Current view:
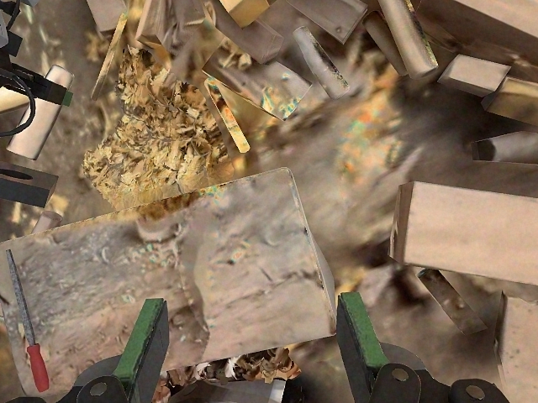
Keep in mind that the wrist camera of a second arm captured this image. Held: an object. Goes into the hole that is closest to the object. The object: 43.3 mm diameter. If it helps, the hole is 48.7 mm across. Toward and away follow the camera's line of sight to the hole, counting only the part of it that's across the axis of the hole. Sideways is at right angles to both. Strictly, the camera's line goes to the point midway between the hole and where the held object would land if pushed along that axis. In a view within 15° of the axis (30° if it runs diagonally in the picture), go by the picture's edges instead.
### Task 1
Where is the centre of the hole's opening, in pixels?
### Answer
[15, 174]
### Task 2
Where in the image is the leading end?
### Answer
[21, 154]
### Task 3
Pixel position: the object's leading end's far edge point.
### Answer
[21, 154]
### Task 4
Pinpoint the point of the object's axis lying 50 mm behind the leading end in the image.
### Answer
[35, 126]
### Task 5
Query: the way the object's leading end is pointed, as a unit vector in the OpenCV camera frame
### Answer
[-0.40, 0.91, -0.09]
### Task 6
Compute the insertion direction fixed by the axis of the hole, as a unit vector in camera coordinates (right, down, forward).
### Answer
[-0.34, 0.94, 0.10]
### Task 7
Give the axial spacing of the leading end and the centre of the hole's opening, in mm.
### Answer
32.5 mm
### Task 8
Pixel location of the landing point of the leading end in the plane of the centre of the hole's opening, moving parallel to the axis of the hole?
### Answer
[15, 174]
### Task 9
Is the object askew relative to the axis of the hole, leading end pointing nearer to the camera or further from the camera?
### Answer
nearer
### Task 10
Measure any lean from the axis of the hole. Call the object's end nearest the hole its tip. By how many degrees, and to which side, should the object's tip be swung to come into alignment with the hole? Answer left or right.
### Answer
9 degrees, right
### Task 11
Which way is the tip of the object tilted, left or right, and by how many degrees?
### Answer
Left, 9 degrees
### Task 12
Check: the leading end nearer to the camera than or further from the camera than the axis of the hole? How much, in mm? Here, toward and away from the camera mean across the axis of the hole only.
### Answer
Unclear from this view: probably between 12.0 mm nearer and 18.0 mm further. A closer look or another angle would help.
